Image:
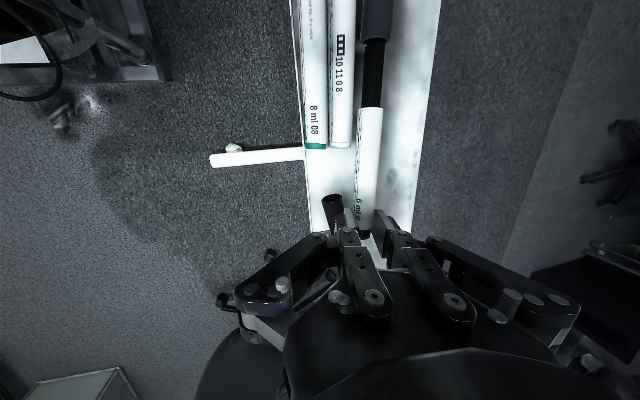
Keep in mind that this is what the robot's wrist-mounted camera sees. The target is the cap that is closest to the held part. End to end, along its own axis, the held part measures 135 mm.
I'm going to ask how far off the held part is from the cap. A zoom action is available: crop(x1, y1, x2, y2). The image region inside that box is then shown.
crop(330, 10, 440, 120)
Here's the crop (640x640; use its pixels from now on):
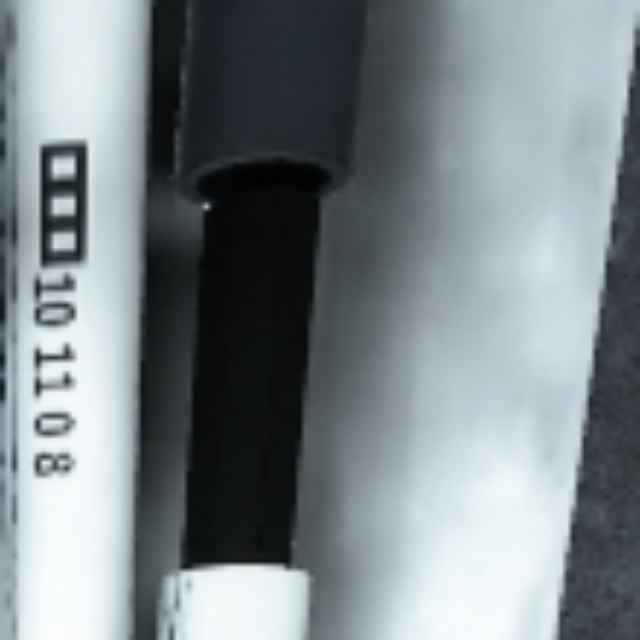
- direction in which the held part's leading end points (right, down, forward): [0.02, -0.97, -0.24]
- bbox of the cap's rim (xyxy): [194, 154, 331, 201]
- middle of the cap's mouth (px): [262, 179]
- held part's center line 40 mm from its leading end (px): [234, 592]

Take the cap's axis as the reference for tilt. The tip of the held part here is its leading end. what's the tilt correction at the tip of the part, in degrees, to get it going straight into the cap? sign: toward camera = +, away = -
+8°

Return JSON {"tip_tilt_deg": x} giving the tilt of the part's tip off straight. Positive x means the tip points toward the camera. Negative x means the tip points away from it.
{"tip_tilt_deg": -8}
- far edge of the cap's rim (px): [260, 201]
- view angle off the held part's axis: 67°

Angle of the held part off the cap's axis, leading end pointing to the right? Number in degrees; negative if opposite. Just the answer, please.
-2

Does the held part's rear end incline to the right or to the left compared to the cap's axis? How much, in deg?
right, 2°

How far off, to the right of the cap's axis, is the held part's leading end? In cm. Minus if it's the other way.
0.0
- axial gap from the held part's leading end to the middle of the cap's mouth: 0.4 cm
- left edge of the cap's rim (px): [194, 183]
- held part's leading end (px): [261, 216]
